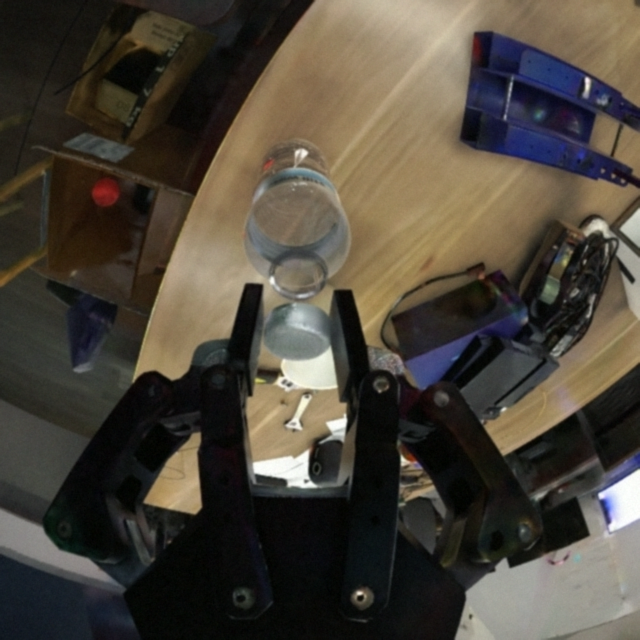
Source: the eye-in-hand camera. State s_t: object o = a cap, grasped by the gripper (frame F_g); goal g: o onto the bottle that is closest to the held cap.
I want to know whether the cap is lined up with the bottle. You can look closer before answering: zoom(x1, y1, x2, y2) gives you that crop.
zoom(220, 210, 370, 360)
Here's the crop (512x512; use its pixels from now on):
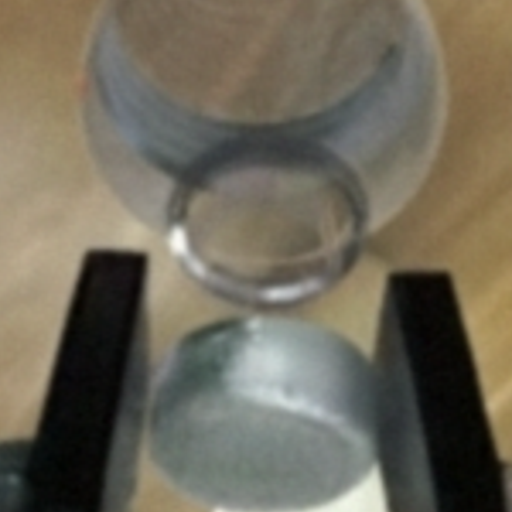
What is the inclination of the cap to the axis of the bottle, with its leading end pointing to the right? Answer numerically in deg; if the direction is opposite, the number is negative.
1
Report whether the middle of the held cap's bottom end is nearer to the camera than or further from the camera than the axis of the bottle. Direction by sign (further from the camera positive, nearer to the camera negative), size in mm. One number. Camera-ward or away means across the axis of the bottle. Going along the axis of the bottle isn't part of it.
-4.1
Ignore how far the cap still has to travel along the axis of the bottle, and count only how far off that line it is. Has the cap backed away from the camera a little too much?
No
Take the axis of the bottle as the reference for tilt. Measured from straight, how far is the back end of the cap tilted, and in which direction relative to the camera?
11°, away from the camera
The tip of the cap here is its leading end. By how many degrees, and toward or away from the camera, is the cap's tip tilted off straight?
11 degrees, toward the camera.
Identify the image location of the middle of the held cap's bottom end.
(264, 384)
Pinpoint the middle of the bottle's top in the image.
(264, 263)
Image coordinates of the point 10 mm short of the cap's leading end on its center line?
(264, 459)
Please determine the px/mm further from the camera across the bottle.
5.7
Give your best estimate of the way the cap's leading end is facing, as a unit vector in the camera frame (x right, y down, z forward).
[-0.04, -0.83, 0.56]
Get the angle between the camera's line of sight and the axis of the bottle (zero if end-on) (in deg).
39 degrees
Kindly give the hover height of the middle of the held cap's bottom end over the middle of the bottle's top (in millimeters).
27.7 mm
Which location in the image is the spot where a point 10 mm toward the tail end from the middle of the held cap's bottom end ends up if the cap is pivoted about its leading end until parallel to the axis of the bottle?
(266, 448)
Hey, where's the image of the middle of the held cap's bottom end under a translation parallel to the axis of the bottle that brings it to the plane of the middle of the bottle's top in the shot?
(261, 239)
